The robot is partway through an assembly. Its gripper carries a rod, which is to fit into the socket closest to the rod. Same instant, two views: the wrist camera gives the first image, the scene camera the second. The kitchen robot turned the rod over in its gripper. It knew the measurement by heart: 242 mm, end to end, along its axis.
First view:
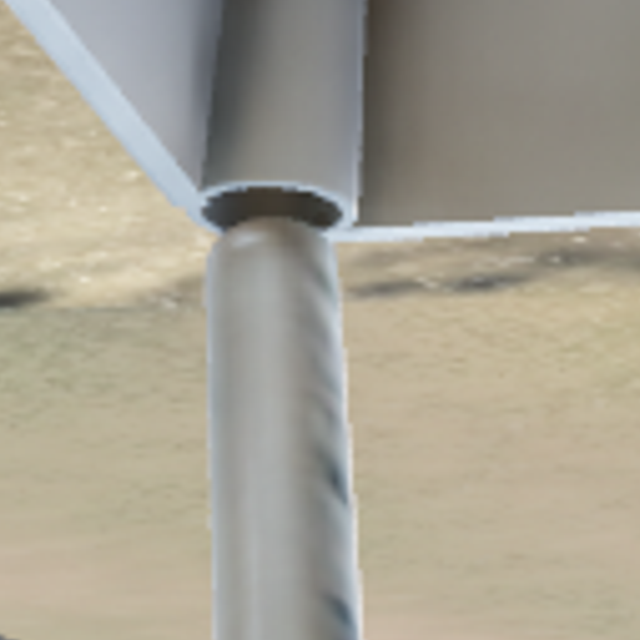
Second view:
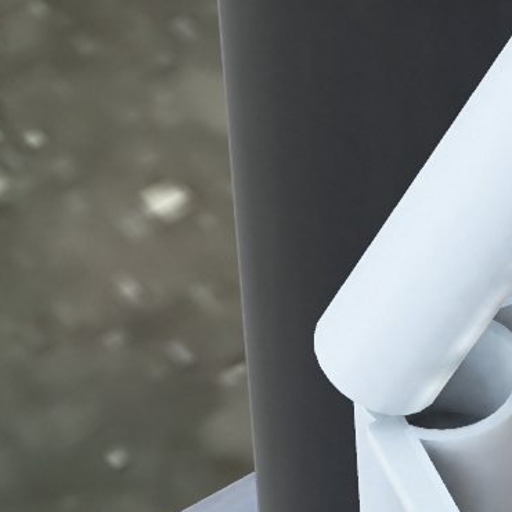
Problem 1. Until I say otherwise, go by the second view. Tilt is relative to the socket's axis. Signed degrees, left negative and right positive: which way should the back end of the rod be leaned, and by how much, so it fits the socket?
-27°
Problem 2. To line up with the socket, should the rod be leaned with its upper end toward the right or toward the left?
Its upper end should be leaned toward the left.
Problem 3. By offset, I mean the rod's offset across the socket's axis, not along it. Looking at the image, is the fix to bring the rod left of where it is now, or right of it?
The fix is to bring it right.
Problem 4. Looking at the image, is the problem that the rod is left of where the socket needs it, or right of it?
It's left of it.
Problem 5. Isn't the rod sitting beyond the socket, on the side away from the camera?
No
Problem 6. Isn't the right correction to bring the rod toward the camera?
No
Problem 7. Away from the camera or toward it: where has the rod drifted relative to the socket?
Toward it
